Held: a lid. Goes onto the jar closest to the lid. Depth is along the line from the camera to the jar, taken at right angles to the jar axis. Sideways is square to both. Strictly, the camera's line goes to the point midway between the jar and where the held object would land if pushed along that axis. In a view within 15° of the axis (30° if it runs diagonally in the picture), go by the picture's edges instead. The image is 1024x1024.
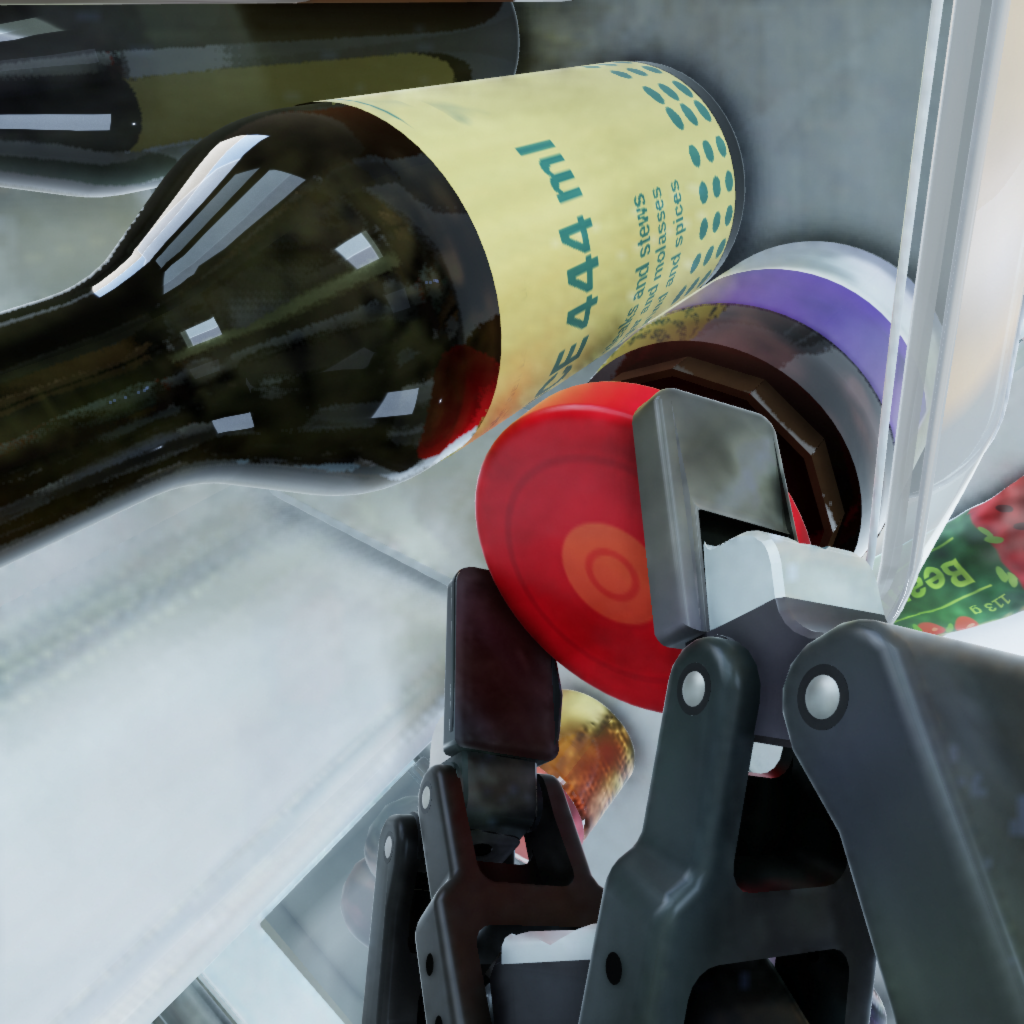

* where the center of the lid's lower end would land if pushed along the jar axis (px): [678, 507]
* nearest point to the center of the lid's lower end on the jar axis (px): [645, 546]
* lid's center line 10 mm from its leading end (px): [614, 571]
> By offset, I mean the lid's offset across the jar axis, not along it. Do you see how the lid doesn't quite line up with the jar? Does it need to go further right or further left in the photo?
It needs to go further right.
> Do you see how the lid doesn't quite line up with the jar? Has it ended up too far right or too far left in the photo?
It's ended up too far left.
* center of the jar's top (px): [681, 509]
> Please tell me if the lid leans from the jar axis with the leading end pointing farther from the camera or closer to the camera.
closer
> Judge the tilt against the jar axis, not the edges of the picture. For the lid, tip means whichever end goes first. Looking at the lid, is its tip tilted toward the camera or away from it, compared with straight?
toward
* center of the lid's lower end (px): [642, 543]
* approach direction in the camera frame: [0.57, -0.44, 0.69]
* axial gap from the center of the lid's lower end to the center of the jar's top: 1.54 cm
